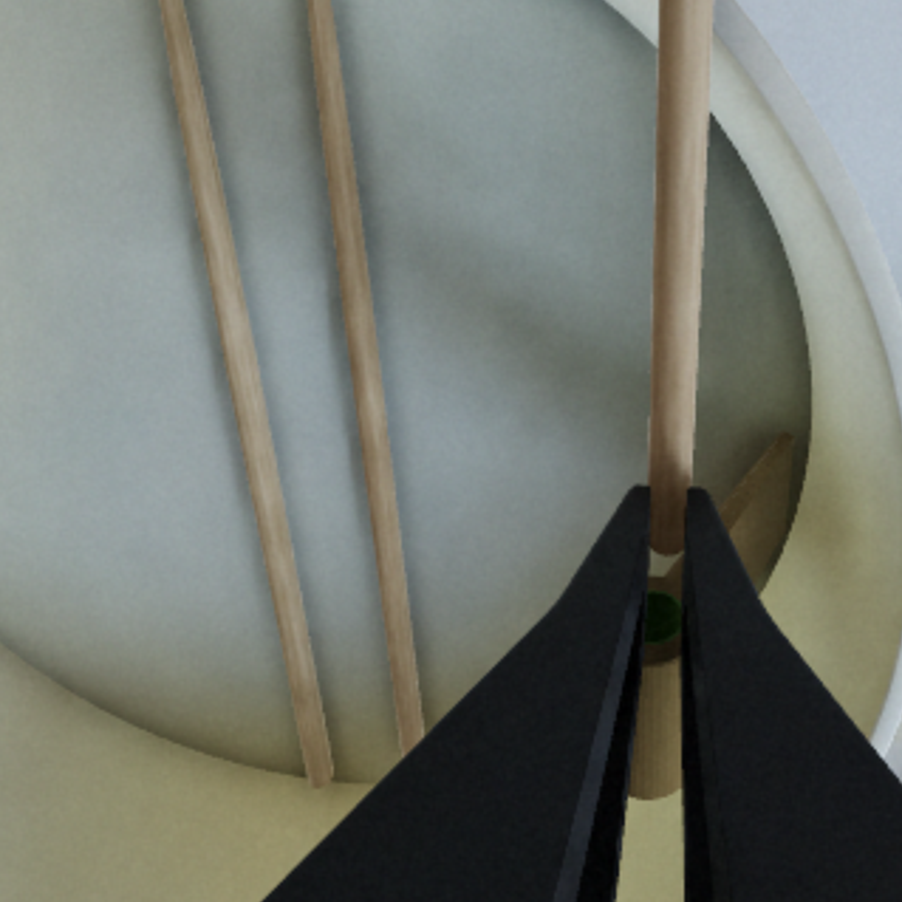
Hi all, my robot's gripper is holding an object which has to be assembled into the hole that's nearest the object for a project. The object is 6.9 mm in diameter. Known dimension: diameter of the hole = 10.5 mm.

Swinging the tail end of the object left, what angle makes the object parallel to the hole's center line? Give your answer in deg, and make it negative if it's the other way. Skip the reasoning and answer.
0
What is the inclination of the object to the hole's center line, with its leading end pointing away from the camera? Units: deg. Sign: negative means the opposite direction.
0
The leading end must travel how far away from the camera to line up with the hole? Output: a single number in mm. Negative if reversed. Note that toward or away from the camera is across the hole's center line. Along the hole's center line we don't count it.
0.1
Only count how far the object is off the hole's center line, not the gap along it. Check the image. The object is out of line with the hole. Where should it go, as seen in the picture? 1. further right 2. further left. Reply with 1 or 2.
2
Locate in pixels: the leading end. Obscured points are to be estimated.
[667, 543]
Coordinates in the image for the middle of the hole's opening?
[651, 616]
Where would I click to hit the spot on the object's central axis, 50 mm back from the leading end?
[677, 248]
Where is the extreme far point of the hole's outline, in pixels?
[652, 592]
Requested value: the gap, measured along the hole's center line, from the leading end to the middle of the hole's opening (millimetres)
15.1 mm
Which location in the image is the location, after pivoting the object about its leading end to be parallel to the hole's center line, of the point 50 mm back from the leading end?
[675, 248]
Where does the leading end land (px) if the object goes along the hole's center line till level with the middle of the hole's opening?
[665, 616]
